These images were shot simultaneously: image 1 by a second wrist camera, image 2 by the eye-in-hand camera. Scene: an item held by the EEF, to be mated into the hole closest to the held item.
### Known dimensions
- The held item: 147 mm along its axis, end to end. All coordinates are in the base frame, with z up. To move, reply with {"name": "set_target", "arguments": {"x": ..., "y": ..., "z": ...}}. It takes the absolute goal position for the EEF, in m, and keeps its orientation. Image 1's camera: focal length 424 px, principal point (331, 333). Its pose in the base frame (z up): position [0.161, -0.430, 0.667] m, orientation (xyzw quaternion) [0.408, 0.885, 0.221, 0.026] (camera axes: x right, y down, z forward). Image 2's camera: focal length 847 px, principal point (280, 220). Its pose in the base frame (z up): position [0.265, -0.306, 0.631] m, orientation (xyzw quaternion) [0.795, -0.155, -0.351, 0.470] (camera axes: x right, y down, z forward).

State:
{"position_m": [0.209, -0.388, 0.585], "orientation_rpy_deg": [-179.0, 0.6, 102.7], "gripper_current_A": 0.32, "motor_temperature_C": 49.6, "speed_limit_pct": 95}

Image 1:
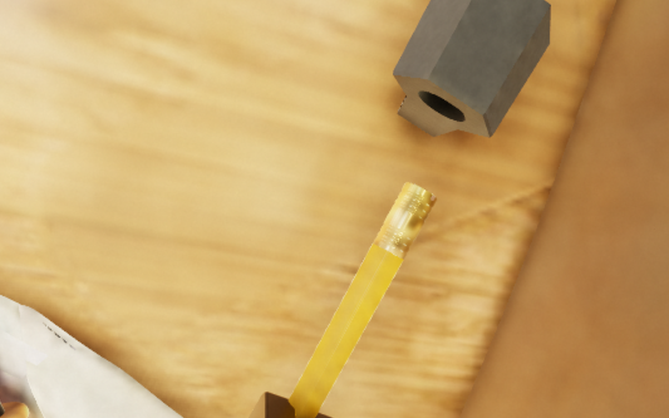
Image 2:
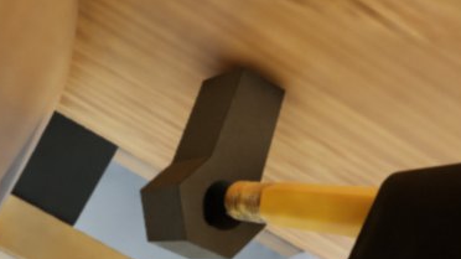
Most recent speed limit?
95%
